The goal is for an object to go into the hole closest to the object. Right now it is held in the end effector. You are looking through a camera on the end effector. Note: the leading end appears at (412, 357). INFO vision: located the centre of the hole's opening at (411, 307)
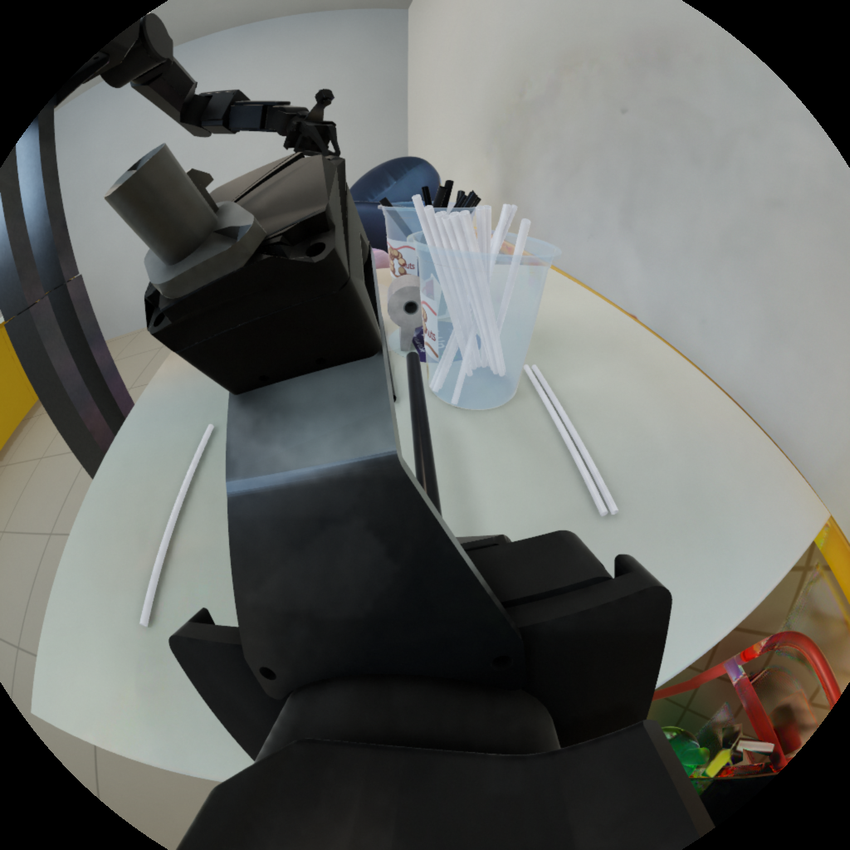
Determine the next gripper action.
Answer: Shift the object 5.9 mm right. Then slide it straight in.
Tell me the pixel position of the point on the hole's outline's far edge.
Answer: (411, 313)
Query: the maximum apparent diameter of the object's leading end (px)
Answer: 14 px
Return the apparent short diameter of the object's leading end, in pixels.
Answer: 12 px
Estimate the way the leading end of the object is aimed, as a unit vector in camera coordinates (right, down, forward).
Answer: [-0.08, -0.65, 0.75]
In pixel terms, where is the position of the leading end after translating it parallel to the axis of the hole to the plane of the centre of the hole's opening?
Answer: (405, 308)
